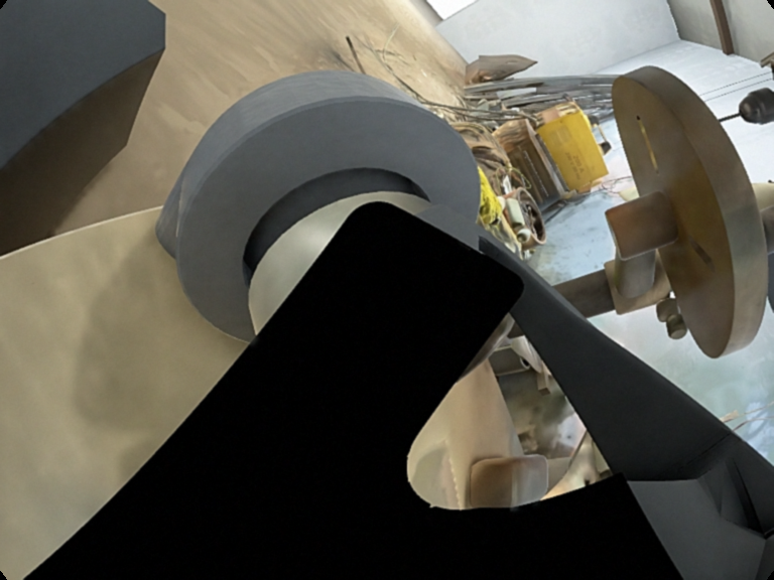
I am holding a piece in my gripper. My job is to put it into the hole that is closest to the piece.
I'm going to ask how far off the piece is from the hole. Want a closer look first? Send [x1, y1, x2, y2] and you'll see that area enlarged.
[180, 60, 540, 420]
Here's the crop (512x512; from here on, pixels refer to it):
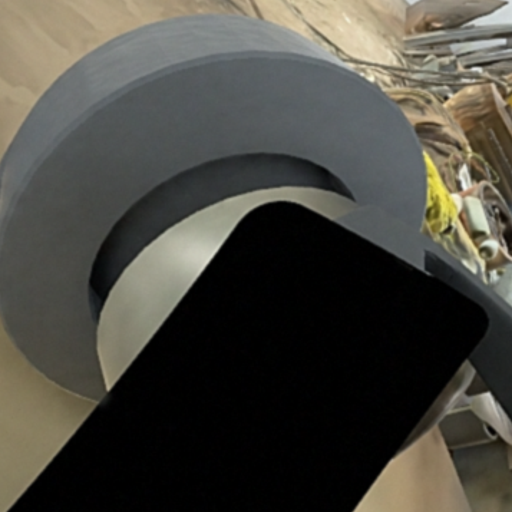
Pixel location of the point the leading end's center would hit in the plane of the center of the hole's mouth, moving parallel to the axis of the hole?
x=229, y=273
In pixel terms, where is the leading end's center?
x=250, y=317
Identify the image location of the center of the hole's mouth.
x=233, y=281
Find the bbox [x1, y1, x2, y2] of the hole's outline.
[88, 152, 361, 370]
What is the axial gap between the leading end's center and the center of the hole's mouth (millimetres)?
11.7 mm
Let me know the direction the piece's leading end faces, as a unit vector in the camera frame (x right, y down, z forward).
[-0.43, -0.73, 0.53]
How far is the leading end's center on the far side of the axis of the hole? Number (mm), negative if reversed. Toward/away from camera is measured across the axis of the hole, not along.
-2.5
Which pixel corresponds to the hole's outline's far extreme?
x=266, y=350
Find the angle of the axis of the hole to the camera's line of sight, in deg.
48.7 degrees
